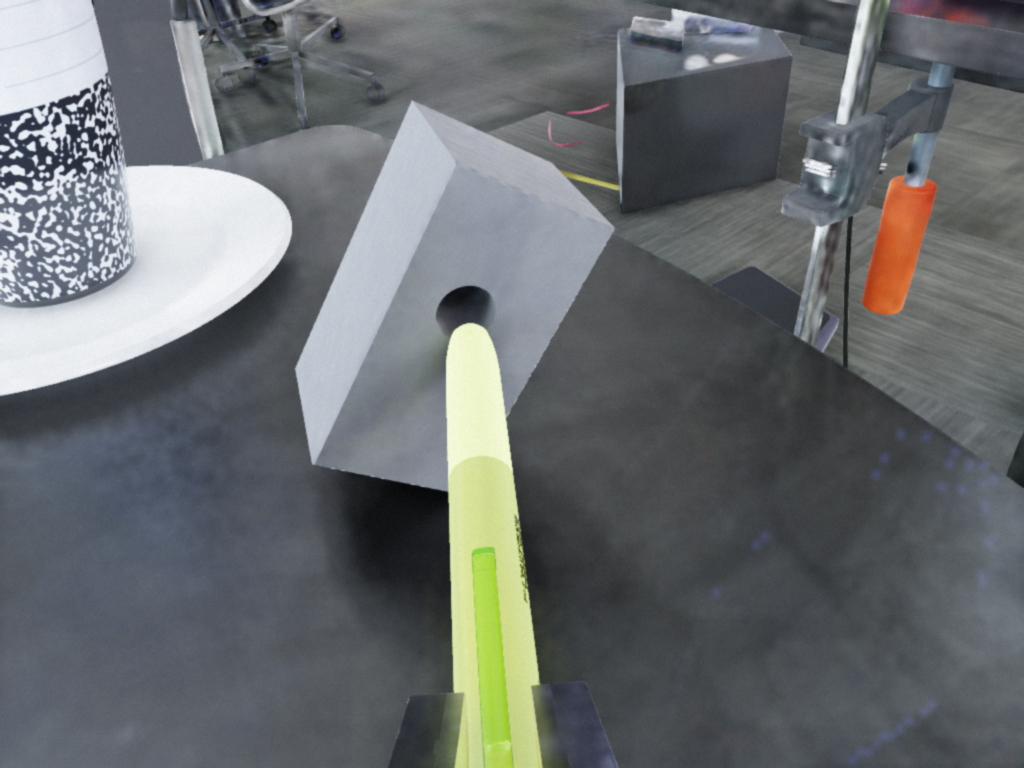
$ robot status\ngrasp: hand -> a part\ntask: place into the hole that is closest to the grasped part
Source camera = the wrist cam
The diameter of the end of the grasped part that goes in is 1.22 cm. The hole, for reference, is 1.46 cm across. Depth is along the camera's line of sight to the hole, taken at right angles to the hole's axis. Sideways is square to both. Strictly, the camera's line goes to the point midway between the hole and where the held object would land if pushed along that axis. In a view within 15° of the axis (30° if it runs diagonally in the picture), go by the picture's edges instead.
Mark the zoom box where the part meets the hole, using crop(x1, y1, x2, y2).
crop(390, 240, 600, 450)
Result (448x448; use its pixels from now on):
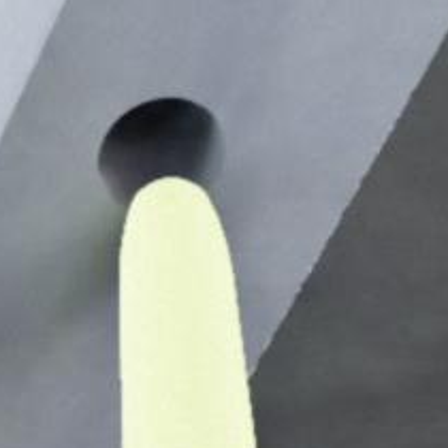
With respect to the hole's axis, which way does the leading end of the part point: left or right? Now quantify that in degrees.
12° right
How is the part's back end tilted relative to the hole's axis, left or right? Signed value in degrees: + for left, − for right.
12
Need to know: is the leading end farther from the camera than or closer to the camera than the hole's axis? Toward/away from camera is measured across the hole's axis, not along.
Farther
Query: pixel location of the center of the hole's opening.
[162, 156]
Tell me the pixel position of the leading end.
[170, 208]
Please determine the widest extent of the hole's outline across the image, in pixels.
131
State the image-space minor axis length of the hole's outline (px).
110
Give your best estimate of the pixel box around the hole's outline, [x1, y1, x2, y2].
[98, 98, 225, 213]
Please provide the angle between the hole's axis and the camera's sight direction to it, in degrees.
33
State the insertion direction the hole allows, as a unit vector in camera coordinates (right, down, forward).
[-0.30, -0.55, 0.78]
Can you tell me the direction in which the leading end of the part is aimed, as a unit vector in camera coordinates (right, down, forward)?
[-0.08, -0.58, 0.81]
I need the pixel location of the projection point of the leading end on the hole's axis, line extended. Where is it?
[167, 165]
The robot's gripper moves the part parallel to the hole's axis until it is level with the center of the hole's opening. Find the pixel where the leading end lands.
[165, 198]
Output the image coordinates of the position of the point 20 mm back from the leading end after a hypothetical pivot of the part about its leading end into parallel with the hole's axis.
[220, 305]
